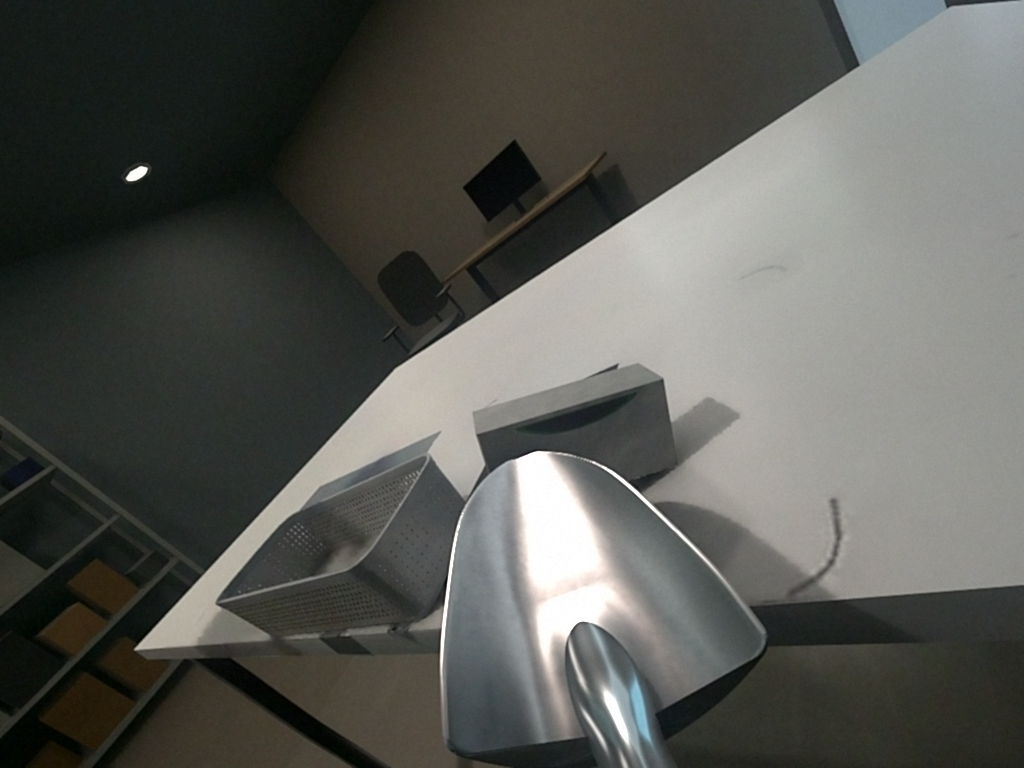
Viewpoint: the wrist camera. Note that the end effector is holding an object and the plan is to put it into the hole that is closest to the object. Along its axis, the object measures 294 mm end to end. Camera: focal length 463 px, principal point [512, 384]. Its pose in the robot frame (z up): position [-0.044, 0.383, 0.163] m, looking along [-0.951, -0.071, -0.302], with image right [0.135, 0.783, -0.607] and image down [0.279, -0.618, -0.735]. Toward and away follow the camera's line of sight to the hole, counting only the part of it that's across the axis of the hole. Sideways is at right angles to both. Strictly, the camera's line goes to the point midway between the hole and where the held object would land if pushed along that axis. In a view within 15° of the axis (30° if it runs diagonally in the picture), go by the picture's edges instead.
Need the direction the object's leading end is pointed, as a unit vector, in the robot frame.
[-1.00, 0.00, 0.03]
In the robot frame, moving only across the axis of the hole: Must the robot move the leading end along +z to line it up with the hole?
No
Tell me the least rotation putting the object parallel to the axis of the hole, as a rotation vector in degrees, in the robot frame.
[0, -2, 0]
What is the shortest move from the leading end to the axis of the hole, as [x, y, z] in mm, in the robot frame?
[0.0, 32.5, -9.1]
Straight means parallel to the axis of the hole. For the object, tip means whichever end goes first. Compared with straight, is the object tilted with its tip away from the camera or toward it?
It's tilted with its tip toward the camera.
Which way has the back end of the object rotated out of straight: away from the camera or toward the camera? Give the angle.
Away from the camera, 2°
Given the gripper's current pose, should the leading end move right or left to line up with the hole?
Right
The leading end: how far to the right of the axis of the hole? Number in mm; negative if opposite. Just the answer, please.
-33.6
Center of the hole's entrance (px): [578, 418]
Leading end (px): [521, 456]
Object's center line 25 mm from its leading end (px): [531, 483]
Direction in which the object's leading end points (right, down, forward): [-0.15, -0.30, 0.94]
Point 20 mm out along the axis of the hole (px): [590, 434]
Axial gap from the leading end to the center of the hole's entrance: 13.6 mm
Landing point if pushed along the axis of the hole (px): [517, 445]
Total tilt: 2°
